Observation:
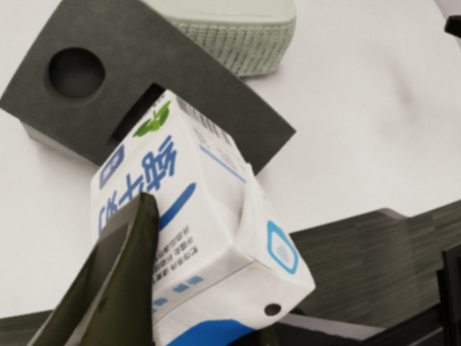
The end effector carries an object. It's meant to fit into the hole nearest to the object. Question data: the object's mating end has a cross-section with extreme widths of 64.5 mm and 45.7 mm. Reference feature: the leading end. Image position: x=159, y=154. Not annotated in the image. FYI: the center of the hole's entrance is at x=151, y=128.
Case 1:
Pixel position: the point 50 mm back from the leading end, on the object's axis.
x=170, y=212
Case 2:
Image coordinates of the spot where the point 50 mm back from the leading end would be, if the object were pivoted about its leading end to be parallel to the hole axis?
x=175, y=207
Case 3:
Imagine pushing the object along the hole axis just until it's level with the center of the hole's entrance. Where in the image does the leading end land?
x=142, y=99
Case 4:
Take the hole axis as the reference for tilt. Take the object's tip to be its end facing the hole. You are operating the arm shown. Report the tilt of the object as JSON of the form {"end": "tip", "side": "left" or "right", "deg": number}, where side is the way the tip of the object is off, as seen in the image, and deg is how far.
{"end": "tip", "side": "right", "deg": 2.8}
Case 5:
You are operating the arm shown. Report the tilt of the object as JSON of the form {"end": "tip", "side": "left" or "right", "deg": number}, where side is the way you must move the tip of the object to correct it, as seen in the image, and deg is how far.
{"end": "tip", "side": "left", "deg": 2.8}
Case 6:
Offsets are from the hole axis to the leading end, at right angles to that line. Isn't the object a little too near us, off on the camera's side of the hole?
Yes
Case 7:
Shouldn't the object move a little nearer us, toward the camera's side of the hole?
No
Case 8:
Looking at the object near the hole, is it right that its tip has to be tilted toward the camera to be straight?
No
